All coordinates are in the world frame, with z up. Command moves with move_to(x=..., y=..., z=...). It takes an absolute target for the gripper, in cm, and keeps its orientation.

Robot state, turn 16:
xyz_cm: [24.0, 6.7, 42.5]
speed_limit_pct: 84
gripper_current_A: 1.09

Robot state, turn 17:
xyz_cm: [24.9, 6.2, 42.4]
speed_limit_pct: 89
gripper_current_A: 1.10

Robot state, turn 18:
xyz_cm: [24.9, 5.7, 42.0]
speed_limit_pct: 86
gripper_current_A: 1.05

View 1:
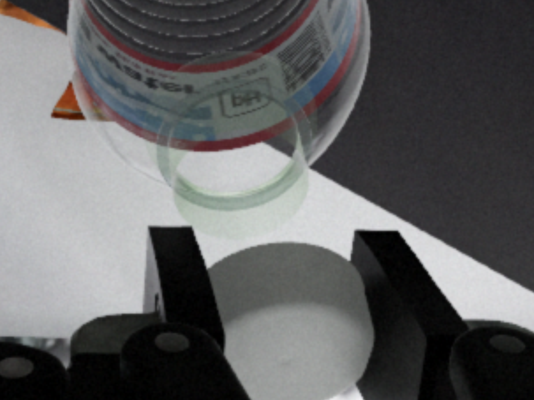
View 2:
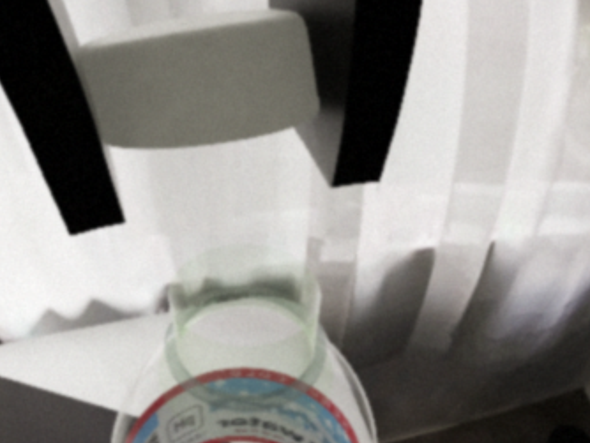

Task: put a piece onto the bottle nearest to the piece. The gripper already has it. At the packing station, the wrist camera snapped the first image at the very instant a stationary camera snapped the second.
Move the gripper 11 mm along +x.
move_to(x=26.0, y=5.7, z=42.0)
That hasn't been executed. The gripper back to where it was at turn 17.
move_to(x=24.9, y=6.2, z=42.4)
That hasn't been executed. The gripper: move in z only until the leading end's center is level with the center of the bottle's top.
move_to(x=24.9, y=5.7, z=38.0)
